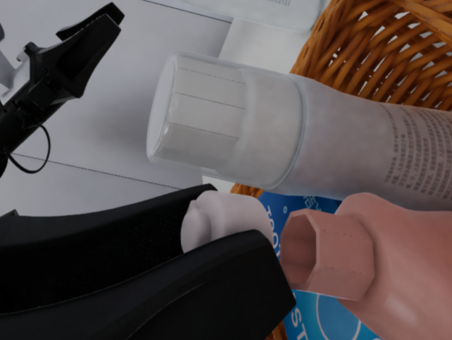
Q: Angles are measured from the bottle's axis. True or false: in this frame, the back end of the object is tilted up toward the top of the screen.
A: False
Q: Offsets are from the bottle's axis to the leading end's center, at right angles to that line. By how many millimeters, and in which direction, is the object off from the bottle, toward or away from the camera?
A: 14.3 mm away from the camera
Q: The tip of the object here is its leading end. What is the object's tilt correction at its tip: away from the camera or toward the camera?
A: The tip needs 7° toward the camera.
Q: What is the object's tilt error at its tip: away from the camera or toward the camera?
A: The tip is off by 7° away from the camera.
